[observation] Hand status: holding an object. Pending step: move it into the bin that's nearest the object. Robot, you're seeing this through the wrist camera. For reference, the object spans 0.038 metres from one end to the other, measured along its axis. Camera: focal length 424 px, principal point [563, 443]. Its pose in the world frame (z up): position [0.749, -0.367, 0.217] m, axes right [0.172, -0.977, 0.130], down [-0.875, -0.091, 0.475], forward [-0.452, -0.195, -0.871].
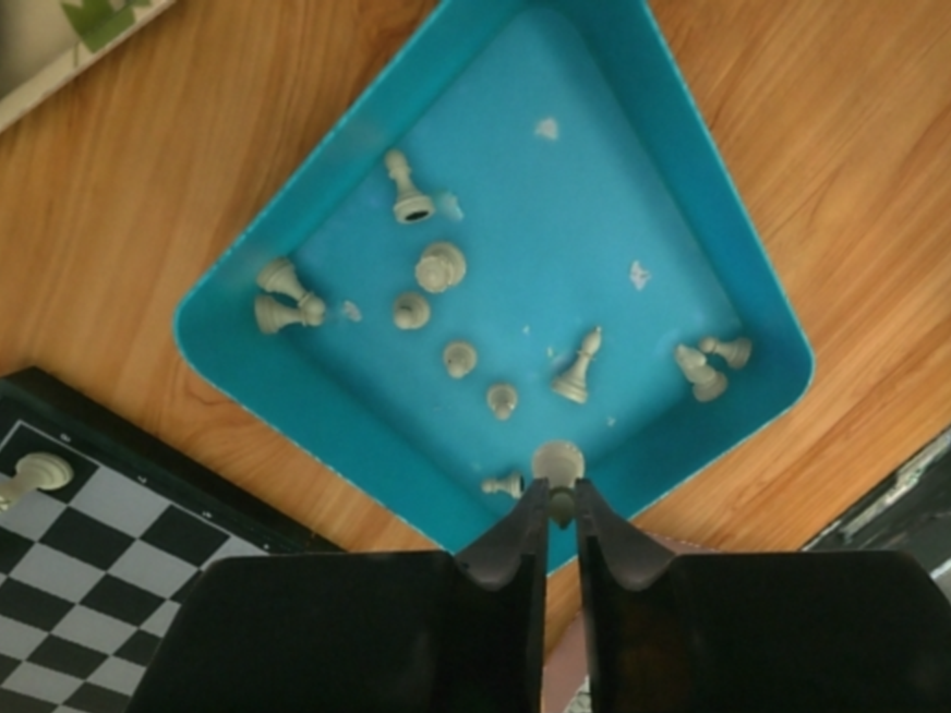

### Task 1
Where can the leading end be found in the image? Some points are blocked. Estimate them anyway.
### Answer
[557, 461]
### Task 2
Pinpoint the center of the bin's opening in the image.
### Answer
[532, 363]
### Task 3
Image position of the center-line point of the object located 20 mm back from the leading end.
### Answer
[560, 493]
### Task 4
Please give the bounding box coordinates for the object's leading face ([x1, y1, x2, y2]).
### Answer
[531, 439, 583, 483]
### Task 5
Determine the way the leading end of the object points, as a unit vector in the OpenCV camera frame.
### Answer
[-0.06, -0.50, 0.86]
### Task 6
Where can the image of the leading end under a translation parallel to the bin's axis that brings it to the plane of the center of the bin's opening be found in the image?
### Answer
[552, 441]
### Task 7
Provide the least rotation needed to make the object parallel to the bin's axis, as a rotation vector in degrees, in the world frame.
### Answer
[4, 2, 0]
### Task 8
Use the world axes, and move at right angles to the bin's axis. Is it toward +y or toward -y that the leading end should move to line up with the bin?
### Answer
+y
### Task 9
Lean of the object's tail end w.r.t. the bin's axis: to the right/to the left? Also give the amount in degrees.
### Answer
4° left
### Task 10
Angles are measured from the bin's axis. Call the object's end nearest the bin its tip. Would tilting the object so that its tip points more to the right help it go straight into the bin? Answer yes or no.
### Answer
no
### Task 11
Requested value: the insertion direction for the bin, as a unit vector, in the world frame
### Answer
[0.00, 0.00, -1.00]
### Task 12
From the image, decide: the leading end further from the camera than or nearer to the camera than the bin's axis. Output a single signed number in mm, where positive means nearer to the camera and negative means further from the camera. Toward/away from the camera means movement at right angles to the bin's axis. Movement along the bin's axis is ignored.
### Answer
-34.9
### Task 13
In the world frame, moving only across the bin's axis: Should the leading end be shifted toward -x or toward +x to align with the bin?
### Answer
+x
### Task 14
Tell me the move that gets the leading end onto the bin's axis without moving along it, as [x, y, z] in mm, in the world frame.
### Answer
[32.4, 13.0, 0.0]
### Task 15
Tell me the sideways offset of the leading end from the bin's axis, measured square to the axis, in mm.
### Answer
34.9
